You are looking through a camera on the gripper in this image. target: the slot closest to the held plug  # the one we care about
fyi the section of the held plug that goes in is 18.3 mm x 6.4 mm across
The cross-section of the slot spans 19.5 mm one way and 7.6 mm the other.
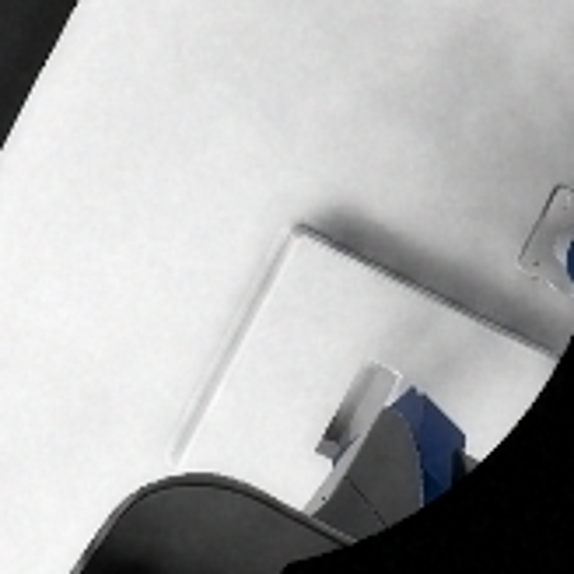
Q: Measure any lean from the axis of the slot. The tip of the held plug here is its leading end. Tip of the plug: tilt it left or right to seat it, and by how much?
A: Left by 8°
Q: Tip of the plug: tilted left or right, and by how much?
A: Right by 8°
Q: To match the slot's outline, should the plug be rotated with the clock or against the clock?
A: against
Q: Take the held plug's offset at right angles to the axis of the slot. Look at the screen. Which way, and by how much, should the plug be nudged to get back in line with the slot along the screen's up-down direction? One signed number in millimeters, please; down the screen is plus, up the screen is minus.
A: +2 mm
